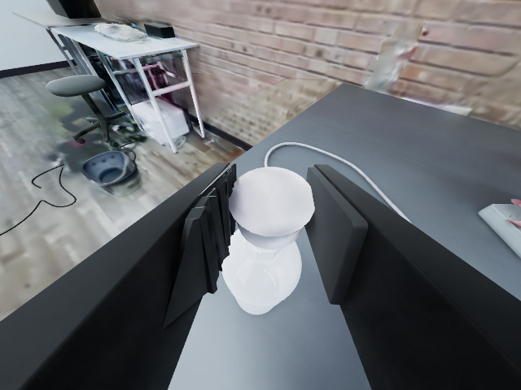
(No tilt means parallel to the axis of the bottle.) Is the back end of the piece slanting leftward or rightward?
It slants leftward.
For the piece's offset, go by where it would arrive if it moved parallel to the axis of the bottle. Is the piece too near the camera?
Yes
